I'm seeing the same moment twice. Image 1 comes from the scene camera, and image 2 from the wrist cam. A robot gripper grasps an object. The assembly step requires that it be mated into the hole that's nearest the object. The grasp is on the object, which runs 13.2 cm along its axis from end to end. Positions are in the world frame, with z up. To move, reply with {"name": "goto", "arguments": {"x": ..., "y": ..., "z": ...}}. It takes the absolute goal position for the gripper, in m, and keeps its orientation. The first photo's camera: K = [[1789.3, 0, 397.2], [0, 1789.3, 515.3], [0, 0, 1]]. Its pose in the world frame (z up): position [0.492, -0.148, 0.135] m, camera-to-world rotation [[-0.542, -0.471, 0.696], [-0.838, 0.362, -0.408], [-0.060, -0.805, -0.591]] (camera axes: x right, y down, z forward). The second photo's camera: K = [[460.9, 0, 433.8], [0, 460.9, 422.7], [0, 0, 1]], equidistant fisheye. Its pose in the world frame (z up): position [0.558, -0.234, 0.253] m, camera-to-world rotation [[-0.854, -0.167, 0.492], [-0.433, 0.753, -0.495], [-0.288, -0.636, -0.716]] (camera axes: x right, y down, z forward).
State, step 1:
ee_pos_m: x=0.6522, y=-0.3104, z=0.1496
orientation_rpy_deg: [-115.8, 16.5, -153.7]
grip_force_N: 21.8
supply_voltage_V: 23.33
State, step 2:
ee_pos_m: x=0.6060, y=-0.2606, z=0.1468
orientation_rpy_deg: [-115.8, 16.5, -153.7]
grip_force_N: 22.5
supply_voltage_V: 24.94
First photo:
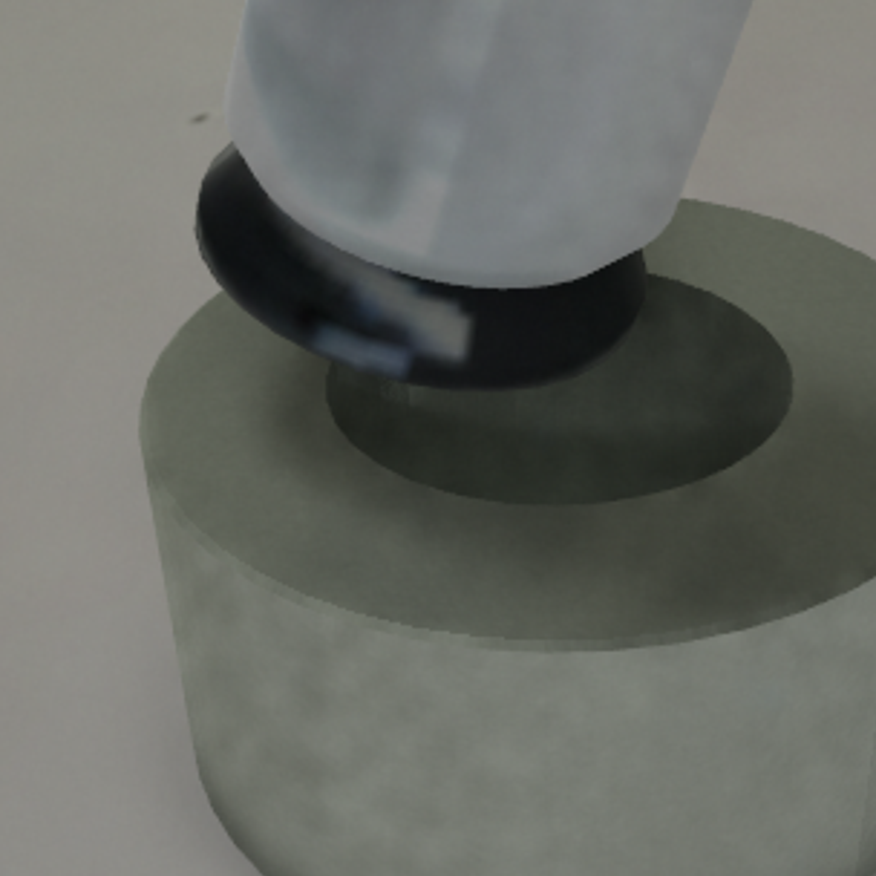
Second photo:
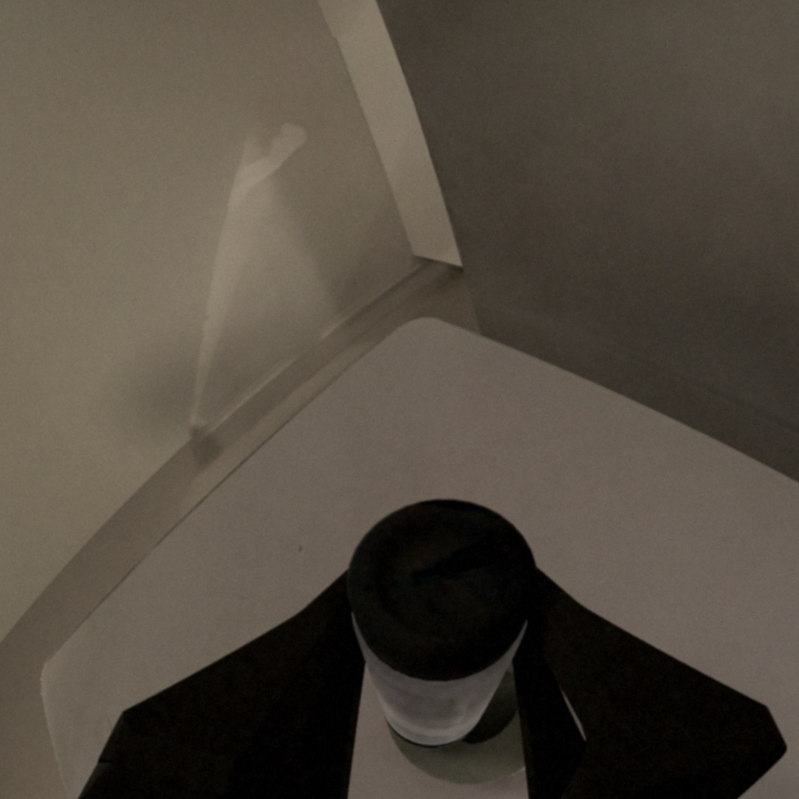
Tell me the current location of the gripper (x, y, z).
x=0.6060, y=-0.2606, z=0.1468

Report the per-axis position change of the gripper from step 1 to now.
x=-0.0462, y=0.0498, z=-0.0028

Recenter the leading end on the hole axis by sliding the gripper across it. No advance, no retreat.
{"name": "goto", "arguments": {"x": 0.5953, "y": -0.2689, "z": 0.1468}}
